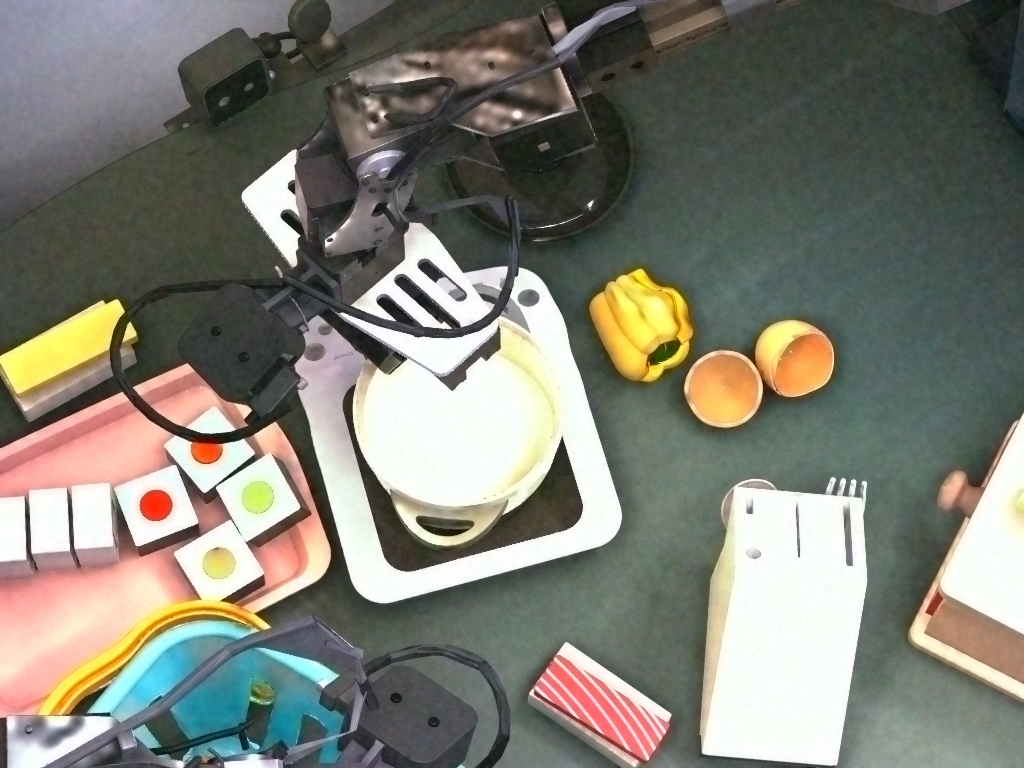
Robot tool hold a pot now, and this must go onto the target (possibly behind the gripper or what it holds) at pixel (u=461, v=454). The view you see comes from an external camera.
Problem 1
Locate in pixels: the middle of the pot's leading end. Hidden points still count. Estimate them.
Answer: (462, 443)
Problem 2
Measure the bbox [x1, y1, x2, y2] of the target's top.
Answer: [292, 303, 633, 611]
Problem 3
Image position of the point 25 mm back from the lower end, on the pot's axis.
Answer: (460, 427)
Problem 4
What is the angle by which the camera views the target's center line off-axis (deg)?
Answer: 18
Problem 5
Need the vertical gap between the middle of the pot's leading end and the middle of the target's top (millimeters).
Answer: 15.6
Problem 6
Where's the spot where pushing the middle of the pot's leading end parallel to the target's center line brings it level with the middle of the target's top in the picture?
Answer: (462, 452)
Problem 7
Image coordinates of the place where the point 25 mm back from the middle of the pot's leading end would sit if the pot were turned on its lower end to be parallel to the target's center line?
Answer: (463, 428)
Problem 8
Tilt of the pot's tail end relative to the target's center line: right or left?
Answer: Left
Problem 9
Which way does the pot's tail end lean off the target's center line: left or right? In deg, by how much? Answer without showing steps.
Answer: 3 deg left
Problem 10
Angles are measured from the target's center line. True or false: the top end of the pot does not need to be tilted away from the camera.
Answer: True
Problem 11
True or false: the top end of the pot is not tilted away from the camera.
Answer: False
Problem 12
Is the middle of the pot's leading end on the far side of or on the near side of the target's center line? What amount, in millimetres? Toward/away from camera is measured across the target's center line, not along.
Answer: 1.3 mm to the far side
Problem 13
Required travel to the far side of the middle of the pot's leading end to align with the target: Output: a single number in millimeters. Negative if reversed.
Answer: -1.3
